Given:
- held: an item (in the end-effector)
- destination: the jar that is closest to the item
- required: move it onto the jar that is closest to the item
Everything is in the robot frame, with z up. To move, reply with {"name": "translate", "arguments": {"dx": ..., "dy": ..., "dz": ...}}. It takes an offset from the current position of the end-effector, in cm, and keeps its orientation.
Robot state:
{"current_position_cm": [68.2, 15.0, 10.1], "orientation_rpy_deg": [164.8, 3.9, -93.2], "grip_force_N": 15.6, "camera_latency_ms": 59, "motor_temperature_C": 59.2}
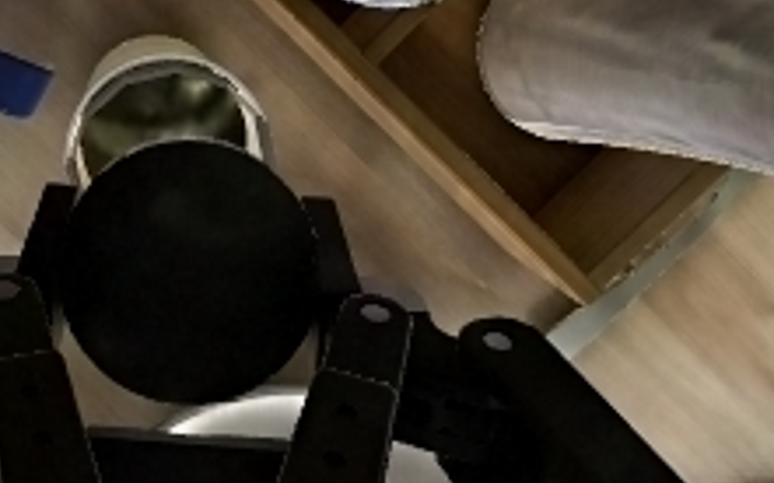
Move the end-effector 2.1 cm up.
{"name": "translate", "arguments": {"dx": 0.0, "dy": 0.0, "dz": 2.1}}
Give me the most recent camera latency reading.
59 ms
